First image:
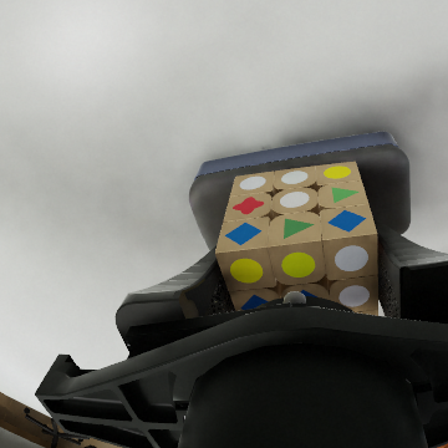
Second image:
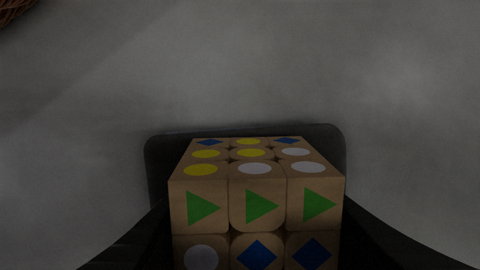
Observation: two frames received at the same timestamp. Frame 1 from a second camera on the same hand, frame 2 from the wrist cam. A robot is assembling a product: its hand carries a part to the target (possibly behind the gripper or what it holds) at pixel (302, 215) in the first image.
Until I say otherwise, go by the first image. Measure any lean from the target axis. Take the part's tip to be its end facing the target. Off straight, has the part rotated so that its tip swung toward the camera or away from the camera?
Away from the camera
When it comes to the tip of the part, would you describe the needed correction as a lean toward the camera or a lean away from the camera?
Toward
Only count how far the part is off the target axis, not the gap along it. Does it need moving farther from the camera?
Yes.
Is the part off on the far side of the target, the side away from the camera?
No
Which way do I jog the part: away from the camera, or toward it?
away
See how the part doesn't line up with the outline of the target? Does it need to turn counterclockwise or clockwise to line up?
counterclockwise
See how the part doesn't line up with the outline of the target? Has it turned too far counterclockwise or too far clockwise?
clockwise
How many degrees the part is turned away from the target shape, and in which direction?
3° clockwise
